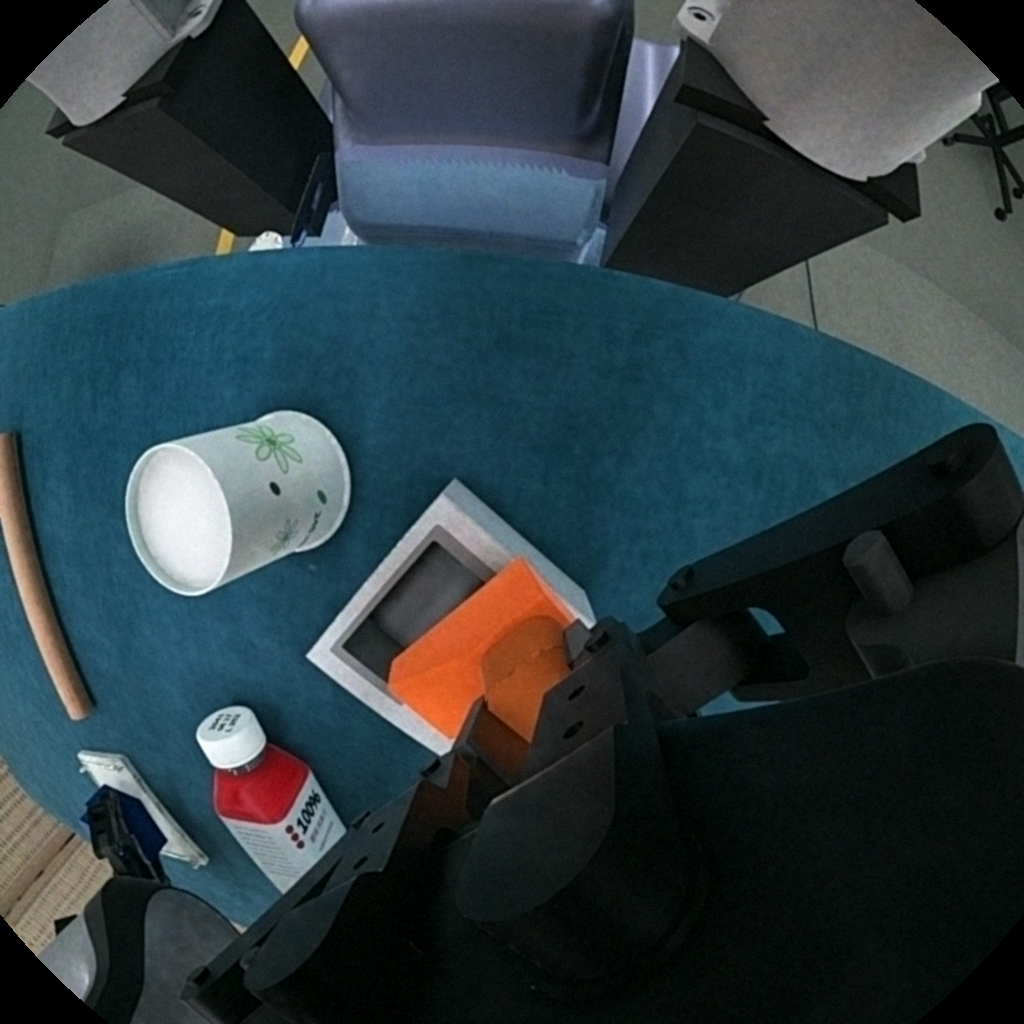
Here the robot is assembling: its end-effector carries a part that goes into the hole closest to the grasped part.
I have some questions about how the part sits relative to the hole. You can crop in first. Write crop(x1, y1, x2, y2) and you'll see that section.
crop(260, 340, 780, 860)
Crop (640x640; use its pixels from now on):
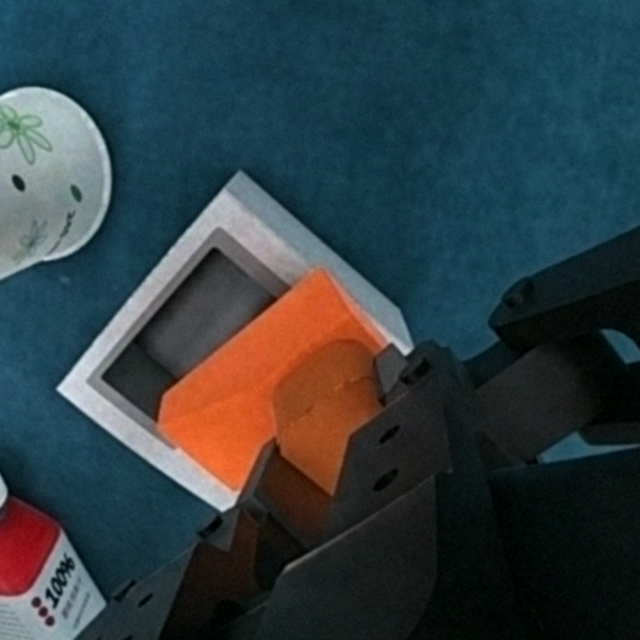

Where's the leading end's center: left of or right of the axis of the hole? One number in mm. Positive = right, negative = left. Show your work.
Leading end at (273, 369), hole at (192, 350)
Gap along the axis ≈ 14.8 mm
Pushed straight in, it lands at (276, 347)
Its miss has a component of 80.0 px right
Scale that way ≈ 3.04 px/mm
Offset = 80.0 / 3.04 = 26.3 mm
Answer: 26.3

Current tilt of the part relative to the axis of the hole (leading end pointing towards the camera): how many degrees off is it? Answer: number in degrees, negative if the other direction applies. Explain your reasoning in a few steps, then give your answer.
Leading end at (273, 369)
30 mm back along its center line: (283, 421)
If it were straight, that would be at (266, 425)
The difference has a component of 7.1 px closer to the camera
At about 3.2 px/mm, that's 7.1 / 3.2 = 2.2 mm
Its back end leans asin(2.2 / 30) = 4° that way, so its leading end points farther from the camera
Answer: -4

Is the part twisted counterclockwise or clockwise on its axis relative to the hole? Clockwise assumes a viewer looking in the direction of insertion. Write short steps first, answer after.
Across its leading end, its midline runs from (197, 428) to (354, 302)
Matched to the hole, that would run from (208, 437) to (344, 292)
So it's rolled about 8° clockwise
Answer: Clockwise

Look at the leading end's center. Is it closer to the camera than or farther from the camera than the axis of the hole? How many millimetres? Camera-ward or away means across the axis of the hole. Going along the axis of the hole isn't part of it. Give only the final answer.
Closer, 10.0 mm

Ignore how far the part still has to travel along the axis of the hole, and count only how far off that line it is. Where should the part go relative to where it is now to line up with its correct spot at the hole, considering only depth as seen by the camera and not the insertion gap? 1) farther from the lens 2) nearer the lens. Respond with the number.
1

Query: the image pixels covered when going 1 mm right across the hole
3.0

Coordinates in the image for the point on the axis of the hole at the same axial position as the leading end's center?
(183, 371)
